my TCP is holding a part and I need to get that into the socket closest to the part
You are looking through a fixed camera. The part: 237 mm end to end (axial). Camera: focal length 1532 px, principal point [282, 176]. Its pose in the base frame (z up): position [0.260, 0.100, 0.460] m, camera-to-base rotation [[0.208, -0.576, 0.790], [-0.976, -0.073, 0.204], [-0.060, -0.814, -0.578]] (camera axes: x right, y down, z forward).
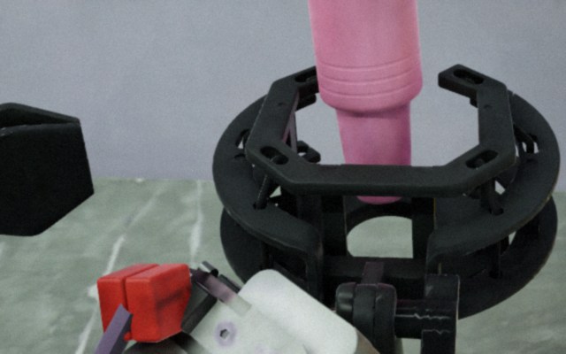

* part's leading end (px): [381, 194]
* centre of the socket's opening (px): [387, 231]
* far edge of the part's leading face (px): [381, 182]
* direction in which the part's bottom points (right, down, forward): [0.12, 0.90, 0.43]
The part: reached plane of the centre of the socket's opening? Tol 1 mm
no
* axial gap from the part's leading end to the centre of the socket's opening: 11.2 mm
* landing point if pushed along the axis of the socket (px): [382, 222]
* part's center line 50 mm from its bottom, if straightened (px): [378, 58]
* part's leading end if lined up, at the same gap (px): [386, 203]
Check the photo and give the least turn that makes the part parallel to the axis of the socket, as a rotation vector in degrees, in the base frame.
[5, -9, 0]
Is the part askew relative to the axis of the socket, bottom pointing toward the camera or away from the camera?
toward
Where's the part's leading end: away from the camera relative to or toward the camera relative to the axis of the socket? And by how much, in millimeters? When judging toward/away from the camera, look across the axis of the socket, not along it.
away, 4.9 mm
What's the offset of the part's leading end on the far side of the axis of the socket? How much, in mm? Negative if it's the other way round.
4.9
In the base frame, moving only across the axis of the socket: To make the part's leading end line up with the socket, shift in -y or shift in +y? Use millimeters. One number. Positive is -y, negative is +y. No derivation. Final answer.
2.3
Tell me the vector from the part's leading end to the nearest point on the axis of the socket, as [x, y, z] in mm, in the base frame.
[-4.6, -2.3, 0.0]
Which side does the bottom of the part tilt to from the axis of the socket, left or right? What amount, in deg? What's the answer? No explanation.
right, 4°
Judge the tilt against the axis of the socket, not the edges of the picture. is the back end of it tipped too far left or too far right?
left
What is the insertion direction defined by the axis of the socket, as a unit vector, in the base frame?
[0.00, 0.00, -1.00]
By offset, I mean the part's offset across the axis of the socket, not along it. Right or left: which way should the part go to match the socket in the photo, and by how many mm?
Right, 1.5 mm
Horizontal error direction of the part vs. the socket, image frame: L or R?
L
